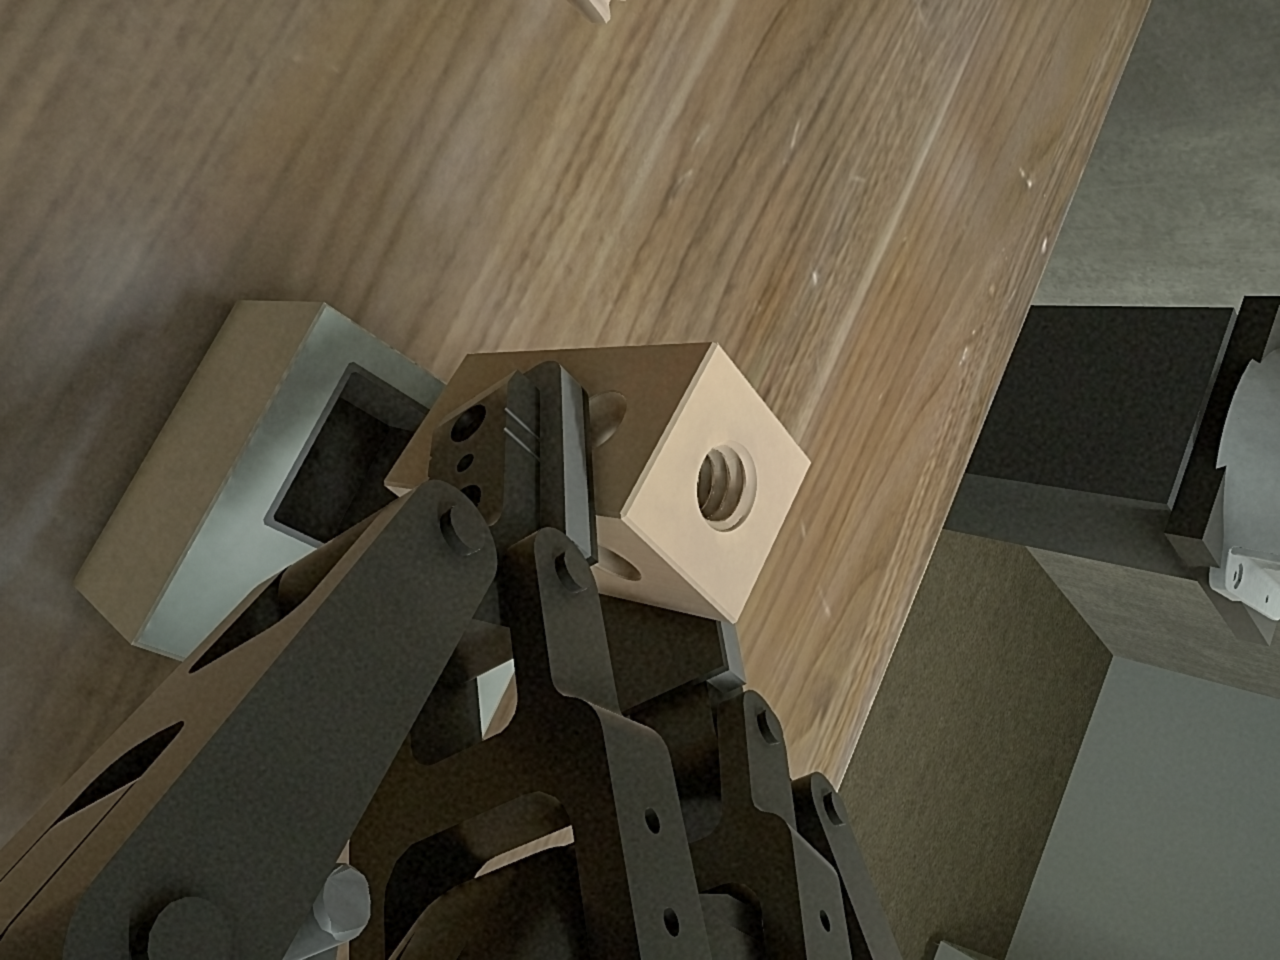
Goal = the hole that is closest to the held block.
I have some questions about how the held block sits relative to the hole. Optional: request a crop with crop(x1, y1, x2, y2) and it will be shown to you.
crop(130, 200, 820, 890)
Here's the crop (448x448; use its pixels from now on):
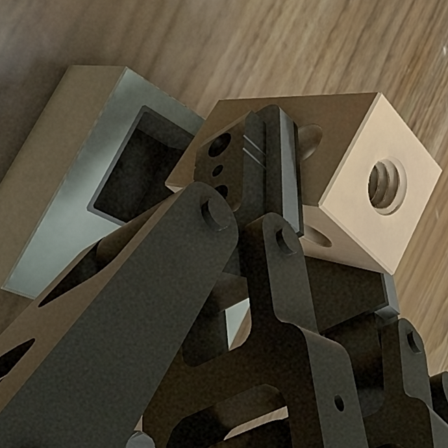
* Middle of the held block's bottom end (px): [227, 170]
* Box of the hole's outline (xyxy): [91, 110, 224, 248]
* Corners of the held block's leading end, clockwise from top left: [218, 98], [282, 159], [235, 240], [162, 183]
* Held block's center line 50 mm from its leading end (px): [350, 182]
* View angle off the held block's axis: 35°
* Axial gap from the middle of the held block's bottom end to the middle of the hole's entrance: 12.5 mm
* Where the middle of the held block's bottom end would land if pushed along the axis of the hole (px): [205, 165]
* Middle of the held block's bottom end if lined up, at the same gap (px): [183, 188]
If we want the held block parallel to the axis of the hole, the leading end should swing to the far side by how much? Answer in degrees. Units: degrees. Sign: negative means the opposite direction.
1
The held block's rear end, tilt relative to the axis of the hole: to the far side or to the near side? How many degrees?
Far side, 1°
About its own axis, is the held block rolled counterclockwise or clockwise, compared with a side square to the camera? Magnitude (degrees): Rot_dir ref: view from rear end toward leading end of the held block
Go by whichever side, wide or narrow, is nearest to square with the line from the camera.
Clockwise, 31°
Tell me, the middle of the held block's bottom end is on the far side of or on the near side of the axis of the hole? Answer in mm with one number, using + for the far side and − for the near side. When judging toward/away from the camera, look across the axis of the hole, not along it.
12.0
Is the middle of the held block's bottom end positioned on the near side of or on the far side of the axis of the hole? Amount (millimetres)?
Far side, 12.0 mm
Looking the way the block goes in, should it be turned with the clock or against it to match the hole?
Against it
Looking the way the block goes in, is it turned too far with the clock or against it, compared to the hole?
With it
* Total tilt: 5°
